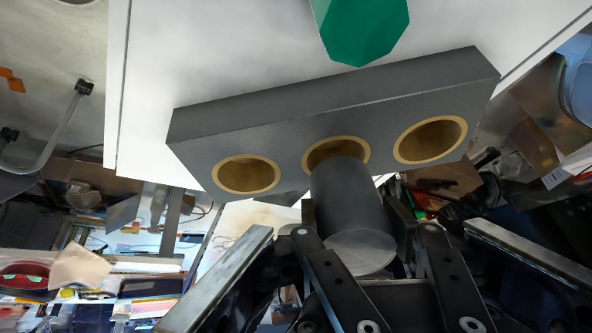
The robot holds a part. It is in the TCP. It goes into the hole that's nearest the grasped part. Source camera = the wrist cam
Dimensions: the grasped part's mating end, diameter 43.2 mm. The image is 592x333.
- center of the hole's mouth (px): x=335, y=159
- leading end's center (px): x=339, y=179
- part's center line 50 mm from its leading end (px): x=352, y=236
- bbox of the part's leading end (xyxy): [309, 154, 370, 201]
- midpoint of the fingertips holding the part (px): x=347, y=211
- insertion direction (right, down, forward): [-0.10, -0.79, 0.60]
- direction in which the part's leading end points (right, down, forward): [-0.02, -0.61, 0.80]
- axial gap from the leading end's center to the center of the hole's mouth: 18.3 mm
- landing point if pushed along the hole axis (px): x=334, y=159
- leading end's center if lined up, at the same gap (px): x=340, y=179
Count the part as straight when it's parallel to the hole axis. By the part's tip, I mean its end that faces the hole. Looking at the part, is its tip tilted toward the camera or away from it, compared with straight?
away
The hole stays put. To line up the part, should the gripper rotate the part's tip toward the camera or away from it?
Rotate the tip 16.1° toward the camera.
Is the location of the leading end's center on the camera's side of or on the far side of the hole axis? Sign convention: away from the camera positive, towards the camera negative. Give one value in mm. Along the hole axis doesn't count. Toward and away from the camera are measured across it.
-0.6
